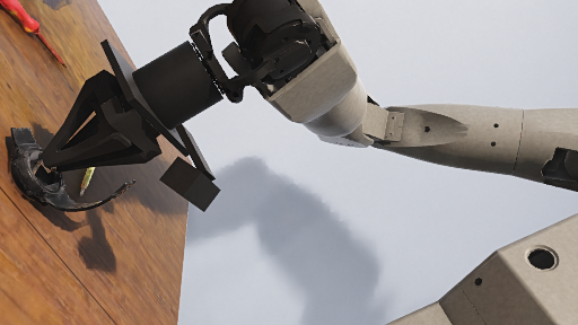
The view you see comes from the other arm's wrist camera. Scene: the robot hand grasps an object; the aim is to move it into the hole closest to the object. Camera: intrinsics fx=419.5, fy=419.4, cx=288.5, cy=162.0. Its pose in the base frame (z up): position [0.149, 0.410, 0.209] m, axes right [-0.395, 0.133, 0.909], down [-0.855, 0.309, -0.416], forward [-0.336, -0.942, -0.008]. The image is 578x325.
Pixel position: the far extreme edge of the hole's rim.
(55, 166)
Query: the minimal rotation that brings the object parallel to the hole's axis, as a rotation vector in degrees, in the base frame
[5, 5, 0]
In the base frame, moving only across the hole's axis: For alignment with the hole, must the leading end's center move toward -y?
No
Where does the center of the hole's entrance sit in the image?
(46, 171)
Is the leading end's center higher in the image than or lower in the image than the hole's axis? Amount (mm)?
6.6 mm higher
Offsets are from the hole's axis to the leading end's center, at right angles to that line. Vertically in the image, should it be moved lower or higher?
Lower
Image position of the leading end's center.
(47, 161)
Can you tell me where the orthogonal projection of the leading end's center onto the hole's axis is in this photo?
(50, 169)
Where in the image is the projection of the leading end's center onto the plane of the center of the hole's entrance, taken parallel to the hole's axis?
(43, 163)
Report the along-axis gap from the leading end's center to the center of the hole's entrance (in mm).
3.7
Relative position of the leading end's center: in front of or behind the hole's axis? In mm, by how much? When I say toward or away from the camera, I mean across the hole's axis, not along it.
2.7 mm behind
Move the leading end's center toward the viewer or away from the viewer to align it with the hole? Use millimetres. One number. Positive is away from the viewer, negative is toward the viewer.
-2.7
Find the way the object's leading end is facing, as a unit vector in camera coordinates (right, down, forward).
[-0.95, 0.31, 0.06]
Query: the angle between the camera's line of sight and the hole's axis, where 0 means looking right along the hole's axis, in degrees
62.0
